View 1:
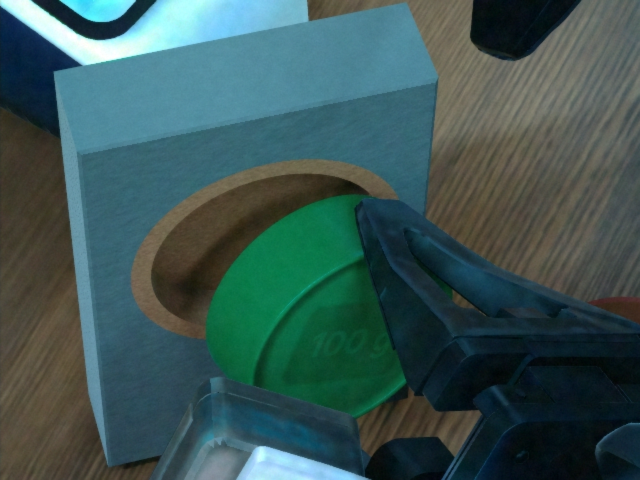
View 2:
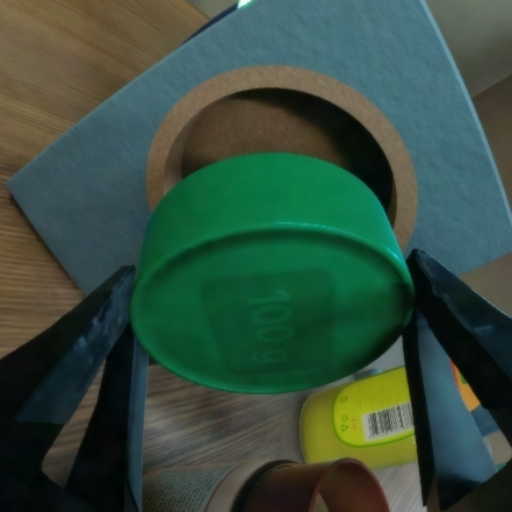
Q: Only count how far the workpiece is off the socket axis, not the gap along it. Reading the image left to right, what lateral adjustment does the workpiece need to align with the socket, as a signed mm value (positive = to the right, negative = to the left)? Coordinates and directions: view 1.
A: -7.4 mm

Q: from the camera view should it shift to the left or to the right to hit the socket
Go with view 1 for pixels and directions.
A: to the left

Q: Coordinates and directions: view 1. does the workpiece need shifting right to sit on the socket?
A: no

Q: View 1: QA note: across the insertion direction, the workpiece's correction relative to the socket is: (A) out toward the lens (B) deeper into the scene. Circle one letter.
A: A

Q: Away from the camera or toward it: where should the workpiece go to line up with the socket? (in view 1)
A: Toward it

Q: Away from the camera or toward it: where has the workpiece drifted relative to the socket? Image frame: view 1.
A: Away from it

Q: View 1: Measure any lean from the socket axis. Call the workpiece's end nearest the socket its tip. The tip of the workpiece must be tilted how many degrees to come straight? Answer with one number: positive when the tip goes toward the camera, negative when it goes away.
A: +4°

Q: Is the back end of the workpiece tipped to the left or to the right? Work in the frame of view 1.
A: right

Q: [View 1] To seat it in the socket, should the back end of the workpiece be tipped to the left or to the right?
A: left

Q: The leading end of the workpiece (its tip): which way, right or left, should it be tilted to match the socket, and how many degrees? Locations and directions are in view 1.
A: Right, 16°
